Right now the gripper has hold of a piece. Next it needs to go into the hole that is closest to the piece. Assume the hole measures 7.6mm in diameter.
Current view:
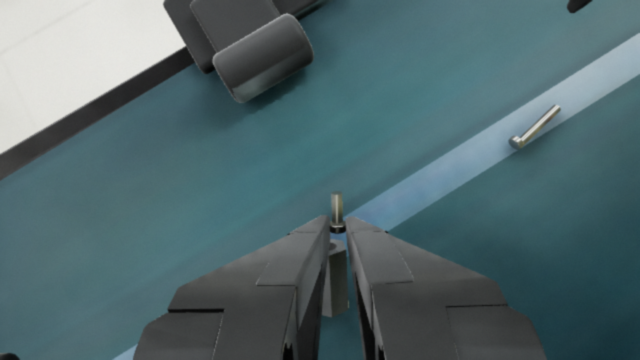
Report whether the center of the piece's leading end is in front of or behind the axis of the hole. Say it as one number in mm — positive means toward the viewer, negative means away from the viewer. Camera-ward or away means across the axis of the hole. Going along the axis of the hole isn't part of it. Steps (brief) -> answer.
Leading end at (338, 230), hole at (326, 246)
Gap along the axis ≈ 10.3 mm
Pushed straight in, it lands at (339, 255)
Its miss has a component of 9.7 px toward the viewer
Scale that way ≈ 1.17 px/mm
Offset = 9.7 / 1.17 = 8.3 mm
Final answer: 8.3
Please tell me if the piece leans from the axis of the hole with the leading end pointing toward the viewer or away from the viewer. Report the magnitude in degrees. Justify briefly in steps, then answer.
If it were straight, the piece would be seen about 66° from end-on
It's seen about 66° from end-on
Its rear end leans 66 - 66 = 0°
Final answer: 0°
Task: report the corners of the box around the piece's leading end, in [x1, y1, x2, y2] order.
[328, 226, 347, 234]
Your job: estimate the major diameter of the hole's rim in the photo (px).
19 px
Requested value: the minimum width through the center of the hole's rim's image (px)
9 px
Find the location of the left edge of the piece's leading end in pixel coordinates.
(328, 230)
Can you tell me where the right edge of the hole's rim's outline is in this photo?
(336, 246)
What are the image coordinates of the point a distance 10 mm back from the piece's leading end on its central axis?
(337, 204)
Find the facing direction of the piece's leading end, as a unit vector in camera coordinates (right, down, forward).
[0.04, 0.95, 0.30]
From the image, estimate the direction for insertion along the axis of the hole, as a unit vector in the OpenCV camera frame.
[0.05, 0.95, 0.30]
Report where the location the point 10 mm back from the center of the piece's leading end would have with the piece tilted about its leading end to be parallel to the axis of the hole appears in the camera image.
(337, 204)
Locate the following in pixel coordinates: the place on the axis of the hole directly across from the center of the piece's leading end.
(325, 222)
